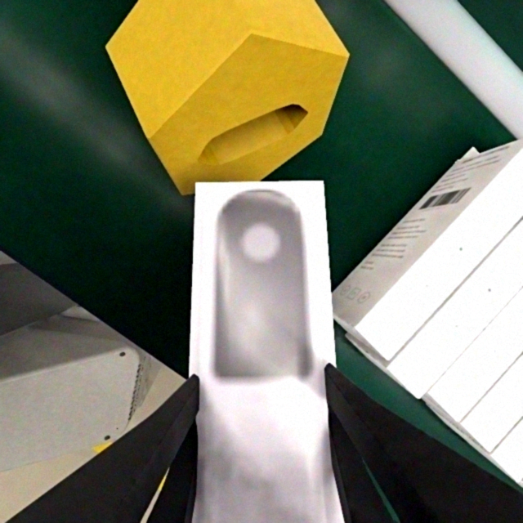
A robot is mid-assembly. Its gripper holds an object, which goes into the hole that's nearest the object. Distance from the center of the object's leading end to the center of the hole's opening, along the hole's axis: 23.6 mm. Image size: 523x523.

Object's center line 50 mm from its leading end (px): [261, 300]
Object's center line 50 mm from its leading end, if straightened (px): [315, 288]
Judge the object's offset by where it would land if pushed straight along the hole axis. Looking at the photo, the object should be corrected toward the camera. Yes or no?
No
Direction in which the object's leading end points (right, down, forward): [-0.02, -0.98, 0.21]
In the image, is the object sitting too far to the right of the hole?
No
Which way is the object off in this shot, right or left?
It's off to the left.
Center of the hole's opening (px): [253, 136]
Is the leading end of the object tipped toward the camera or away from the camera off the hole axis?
Away
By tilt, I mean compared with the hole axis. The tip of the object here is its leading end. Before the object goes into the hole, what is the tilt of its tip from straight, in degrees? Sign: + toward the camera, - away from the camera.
-7°
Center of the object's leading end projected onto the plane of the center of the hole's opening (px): [236, 137]
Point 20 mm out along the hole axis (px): [273, 172]
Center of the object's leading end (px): [259, 182]
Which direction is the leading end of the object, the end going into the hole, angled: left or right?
right
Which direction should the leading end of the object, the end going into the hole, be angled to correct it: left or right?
left
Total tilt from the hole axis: 25°
